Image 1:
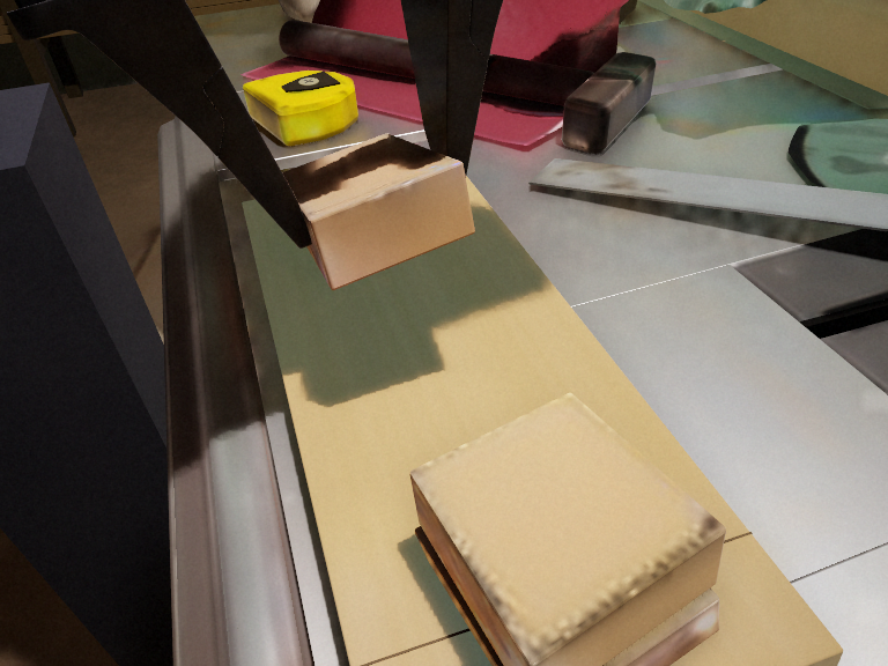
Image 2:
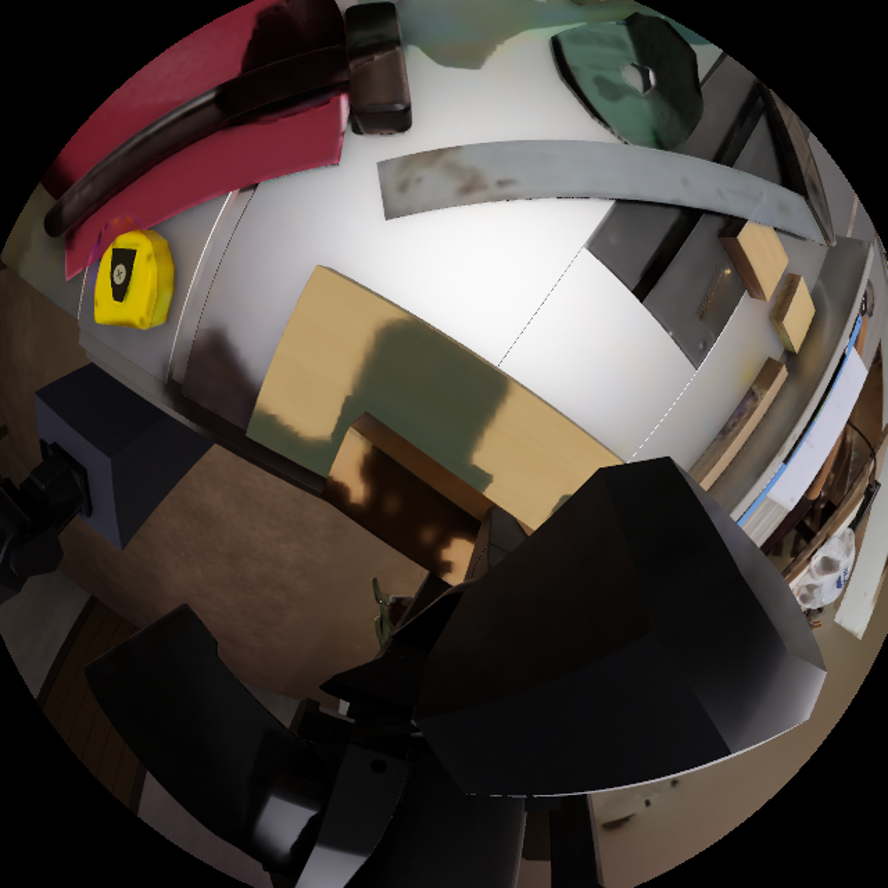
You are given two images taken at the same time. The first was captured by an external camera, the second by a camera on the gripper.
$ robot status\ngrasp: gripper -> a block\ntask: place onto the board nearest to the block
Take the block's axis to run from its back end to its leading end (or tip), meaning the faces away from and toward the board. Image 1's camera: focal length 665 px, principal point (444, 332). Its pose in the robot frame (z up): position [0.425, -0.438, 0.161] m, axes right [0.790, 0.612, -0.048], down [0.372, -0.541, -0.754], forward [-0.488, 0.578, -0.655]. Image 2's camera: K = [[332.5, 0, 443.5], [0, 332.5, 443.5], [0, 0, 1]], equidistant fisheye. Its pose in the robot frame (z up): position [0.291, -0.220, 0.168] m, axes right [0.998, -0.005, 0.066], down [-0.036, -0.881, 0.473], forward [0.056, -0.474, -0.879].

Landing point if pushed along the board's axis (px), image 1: (383, 309)
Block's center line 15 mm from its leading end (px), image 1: (355, 180)
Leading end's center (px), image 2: (432, 502)
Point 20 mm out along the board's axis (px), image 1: (433, 295)
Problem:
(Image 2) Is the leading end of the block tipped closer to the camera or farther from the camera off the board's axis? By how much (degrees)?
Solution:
Farther, 6 deg
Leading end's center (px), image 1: (372, 226)
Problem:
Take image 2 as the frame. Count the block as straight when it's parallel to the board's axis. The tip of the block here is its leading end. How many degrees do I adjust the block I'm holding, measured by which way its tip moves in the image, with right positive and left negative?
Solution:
-20°
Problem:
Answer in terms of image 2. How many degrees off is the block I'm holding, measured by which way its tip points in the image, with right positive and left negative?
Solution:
20°
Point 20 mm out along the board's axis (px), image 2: (485, 488)
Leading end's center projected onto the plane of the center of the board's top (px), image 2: (430, 463)
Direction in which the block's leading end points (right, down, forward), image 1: [0.30, 0.86, 0.42]
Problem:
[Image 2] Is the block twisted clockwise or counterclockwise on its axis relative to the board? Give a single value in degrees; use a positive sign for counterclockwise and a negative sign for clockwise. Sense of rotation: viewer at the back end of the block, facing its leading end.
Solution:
+2
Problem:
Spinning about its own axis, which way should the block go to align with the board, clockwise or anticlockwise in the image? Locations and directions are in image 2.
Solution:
It should go clockwise.
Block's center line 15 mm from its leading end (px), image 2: (421, 523)
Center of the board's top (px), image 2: (478, 467)
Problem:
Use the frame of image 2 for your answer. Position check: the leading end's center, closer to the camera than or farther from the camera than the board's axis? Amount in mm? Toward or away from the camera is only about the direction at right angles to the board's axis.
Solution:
Closer, 7.9 mm
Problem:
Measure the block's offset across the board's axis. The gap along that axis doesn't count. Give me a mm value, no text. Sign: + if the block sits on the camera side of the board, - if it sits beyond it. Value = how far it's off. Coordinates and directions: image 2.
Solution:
7.9
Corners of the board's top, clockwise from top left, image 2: (316, 263), (655, 486), (563, 577), (244, 436)
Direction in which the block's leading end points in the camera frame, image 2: [0.28, -0.42, 0.86]
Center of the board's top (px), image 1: (436, 344)
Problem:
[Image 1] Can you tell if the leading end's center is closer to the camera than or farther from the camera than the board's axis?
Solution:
Farther
